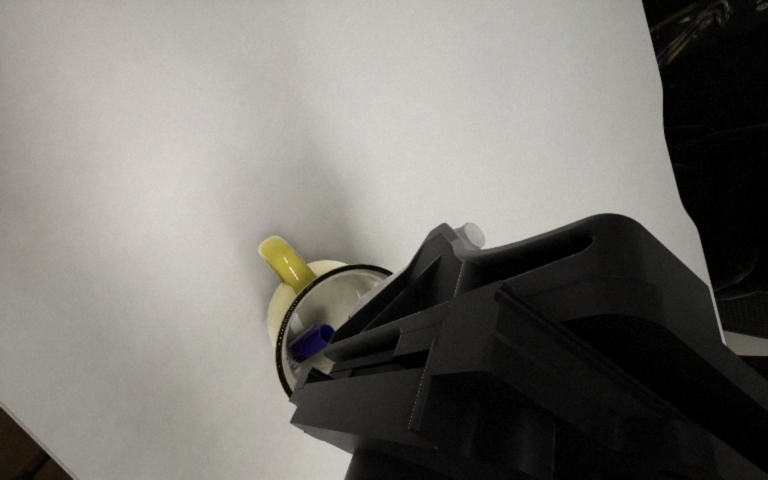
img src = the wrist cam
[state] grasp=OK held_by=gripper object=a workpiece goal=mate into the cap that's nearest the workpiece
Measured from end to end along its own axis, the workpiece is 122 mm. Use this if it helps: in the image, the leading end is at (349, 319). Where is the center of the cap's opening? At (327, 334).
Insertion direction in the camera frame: [-0.67, 0.55, 0.50]
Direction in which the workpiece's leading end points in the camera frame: [-0.53, 0.48, 0.70]
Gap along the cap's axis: 23 mm
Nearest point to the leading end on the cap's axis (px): (347, 320)
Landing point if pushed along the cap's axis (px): (330, 332)

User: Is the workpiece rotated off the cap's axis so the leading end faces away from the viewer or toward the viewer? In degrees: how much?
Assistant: Away, 15°

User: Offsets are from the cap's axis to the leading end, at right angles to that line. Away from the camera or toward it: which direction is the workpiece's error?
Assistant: Away from the camera.

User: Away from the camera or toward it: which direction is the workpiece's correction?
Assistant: Toward the camera.

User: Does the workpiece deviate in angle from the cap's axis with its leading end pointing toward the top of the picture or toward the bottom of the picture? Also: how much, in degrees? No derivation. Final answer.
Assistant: 0°
